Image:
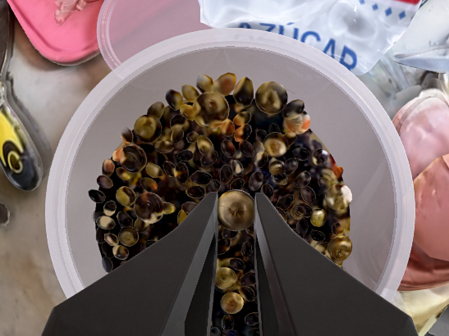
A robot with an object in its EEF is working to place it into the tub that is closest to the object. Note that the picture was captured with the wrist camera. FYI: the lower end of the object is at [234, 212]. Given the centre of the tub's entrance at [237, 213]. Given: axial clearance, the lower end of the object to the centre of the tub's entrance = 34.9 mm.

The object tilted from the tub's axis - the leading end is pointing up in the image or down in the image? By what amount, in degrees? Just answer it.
down, 14°
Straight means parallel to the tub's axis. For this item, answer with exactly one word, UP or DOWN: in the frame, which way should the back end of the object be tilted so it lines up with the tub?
DOWN
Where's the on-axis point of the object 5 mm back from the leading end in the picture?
[236, 209]
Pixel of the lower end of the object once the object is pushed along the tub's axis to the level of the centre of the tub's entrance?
[229, 211]
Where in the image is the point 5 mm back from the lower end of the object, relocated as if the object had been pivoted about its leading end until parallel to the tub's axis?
[235, 212]
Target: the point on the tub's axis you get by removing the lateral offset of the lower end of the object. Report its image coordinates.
[244, 214]
